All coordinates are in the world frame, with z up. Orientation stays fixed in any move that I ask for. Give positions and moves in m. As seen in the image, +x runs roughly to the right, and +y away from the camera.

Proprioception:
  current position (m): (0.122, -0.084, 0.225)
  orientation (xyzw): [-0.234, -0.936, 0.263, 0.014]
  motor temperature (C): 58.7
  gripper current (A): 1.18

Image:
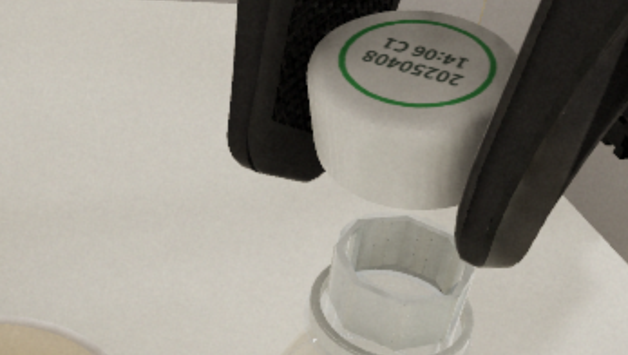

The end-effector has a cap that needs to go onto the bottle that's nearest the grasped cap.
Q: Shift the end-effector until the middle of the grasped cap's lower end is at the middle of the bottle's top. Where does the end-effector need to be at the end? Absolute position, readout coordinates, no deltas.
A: (0.125, -0.082, 0.201)

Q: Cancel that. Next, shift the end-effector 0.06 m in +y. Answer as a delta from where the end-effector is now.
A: (0.000, 0.060, 0.000)
